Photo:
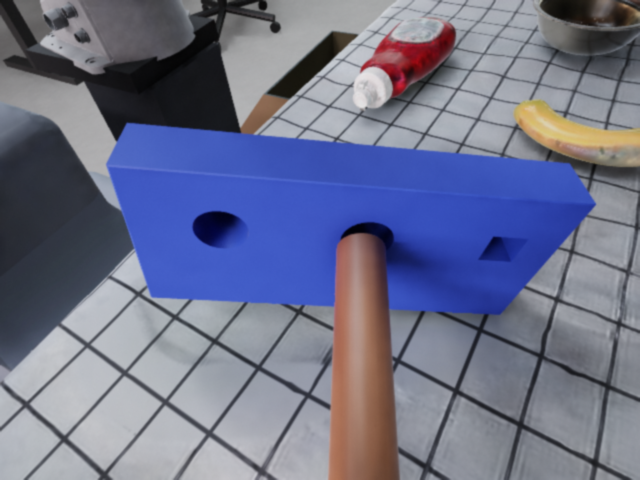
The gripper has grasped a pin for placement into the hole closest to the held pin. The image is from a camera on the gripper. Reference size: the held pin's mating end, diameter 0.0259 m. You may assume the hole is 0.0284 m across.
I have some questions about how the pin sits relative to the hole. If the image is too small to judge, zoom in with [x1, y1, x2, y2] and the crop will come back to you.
[230, 180, 440, 390]
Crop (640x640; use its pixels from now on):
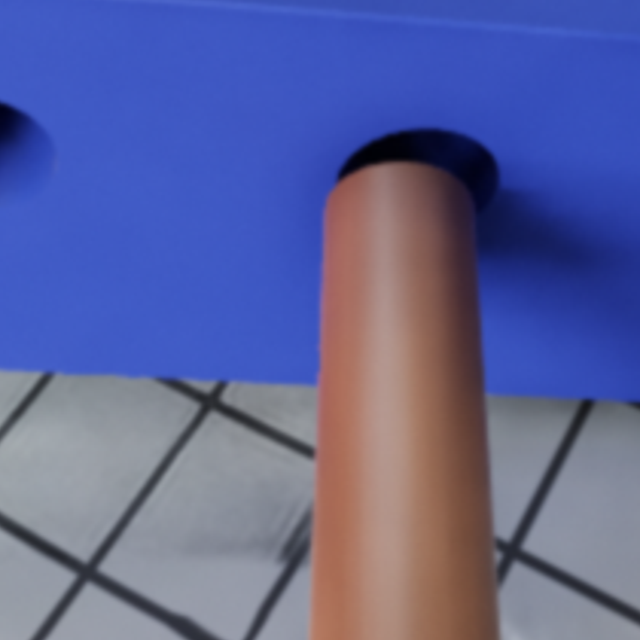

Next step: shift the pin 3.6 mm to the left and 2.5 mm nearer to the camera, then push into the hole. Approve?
Not yet. That move goes the wrong way. Swing the pin's back end 4° to the right, pivoting on its leading end. Move the pin 3.6 mm to the right and 2.5 mm nearer to the camera. Then guide it straight in.

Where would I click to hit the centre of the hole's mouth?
(417, 184)

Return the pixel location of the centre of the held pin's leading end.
(398, 206)

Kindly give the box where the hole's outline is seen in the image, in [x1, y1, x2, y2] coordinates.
[336, 129, 499, 234]

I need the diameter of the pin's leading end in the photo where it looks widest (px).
149

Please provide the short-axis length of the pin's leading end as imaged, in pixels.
94

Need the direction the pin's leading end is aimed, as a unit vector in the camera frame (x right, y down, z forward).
[0.05, -0.76, 0.65]

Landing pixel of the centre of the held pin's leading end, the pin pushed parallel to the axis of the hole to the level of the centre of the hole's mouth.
(397, 196)
